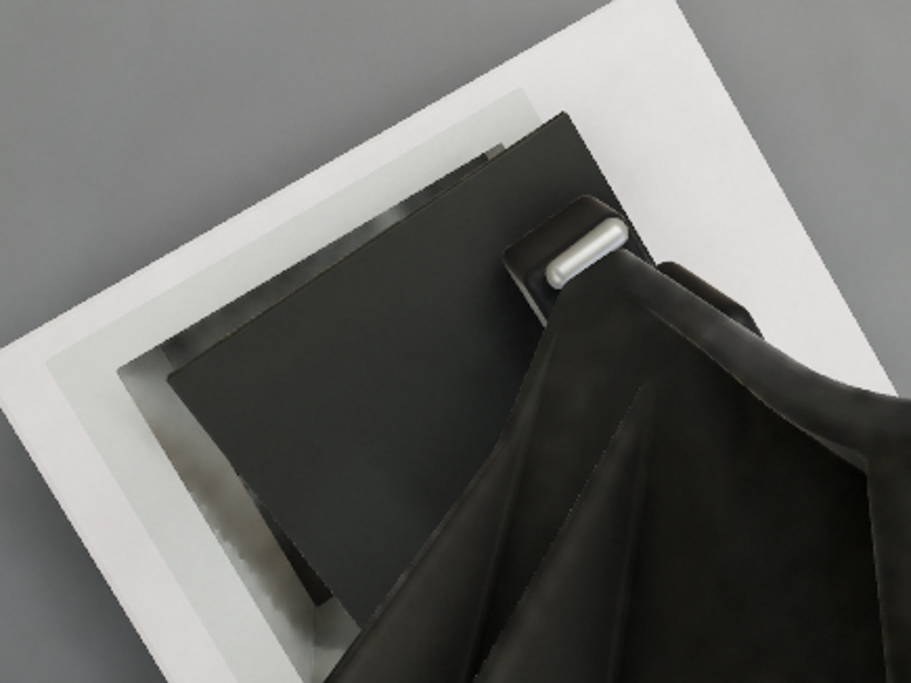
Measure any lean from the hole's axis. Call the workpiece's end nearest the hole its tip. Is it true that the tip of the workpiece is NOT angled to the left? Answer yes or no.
no
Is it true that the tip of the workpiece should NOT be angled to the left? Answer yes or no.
yes
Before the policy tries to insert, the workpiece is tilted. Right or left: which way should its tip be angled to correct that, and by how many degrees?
Right, 7 degrees
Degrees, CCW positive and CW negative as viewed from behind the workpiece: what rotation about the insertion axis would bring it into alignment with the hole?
-3°
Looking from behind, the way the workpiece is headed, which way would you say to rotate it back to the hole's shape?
Clockwise.
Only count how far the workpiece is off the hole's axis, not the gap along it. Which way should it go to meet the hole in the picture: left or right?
Left
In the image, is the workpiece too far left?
No
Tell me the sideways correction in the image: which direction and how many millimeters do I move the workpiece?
Left, 10 mm
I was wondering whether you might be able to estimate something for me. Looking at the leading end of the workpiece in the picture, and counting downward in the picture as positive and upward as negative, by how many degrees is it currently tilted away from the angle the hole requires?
-10°
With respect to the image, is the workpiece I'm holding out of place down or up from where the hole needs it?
up
